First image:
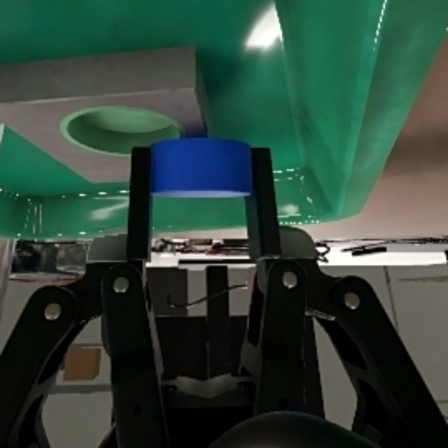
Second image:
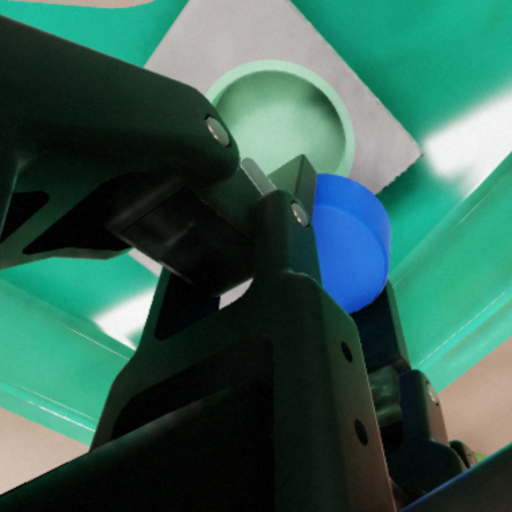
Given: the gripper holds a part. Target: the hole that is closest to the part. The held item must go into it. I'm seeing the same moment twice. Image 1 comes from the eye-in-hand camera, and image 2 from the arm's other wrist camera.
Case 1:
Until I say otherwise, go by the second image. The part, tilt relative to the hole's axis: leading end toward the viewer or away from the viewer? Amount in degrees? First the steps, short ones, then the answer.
Leading end at (326,233)
10 mm back along its center line: (320,251)
If it were straight, that would be at (325,249)
The difference has a component of 4.0 px away from the viewer
At about 3.17 px/mm, that's 4.0 / 3.17 = 1.3 mm
Its tail end leans asin(1.3 / 10) = 7° that way, so its leading end points toward the viewer
Final answer: 7° toward
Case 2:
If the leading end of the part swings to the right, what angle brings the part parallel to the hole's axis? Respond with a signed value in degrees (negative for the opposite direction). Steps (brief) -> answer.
Leading end at (326,233)
10 mm back along its center line: (320,251)
If it were straight, that would be at (325,249)
The difference has a component of 4.6 px to the left
At about 3.59 px/mm, that's 4.6 / 3.59 = 1.3 mm
Its tail end leans asin(1.3 / 10) = 7° that way, so its leading end points to the right
Final answer: -7
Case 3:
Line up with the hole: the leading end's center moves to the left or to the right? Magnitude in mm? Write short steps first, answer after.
Leading end at (326,233), hole at (272,149)
Gap along the axis ≈ 5.1 mm
Pushed straight in, it lands at (326,225)
Its miss has a component of 66.5 px to the right
Scale that way ≈ 3.37 px/mm
Offset = 66.5 / 3.37 = 19.7 mm
Final answer: 19.7 mm left
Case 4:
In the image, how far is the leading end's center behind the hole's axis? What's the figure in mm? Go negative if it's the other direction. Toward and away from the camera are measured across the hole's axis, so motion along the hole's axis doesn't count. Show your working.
The second image: leading end at (326,233), hole at (272,149)
The first image: leading end at (200,148), hole at (124,135)
Let g be the gap along the axis, d the offset away from the second image's camera, and s the offset to the right in the second image
s ≈ 19.7 mm
In the second image it looks 14.6 mm out along the axis: 0.28 g + 0.92 d - 0.28 s = 14.6
In the first image it looks 3.0 mm out along the axis: 0.92 g + 0.23 d - 0.32 s = 3.0
Solving: g = 5.0 mm, d = 20.3 mm
Final answer: 20.3
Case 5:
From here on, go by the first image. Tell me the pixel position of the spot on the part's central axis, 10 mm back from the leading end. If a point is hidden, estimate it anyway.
(200,175)
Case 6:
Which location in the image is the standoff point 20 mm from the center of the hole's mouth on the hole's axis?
(120,187)
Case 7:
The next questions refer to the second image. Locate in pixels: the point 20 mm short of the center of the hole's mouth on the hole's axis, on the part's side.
(262,171)
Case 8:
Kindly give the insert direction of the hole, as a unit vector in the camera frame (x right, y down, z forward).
[0.08, -0.49, 0.87]
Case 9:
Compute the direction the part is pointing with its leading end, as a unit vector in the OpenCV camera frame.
[0.22, -0.56, 0.80]
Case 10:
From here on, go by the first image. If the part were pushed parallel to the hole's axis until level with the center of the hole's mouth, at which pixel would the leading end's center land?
(199,136)
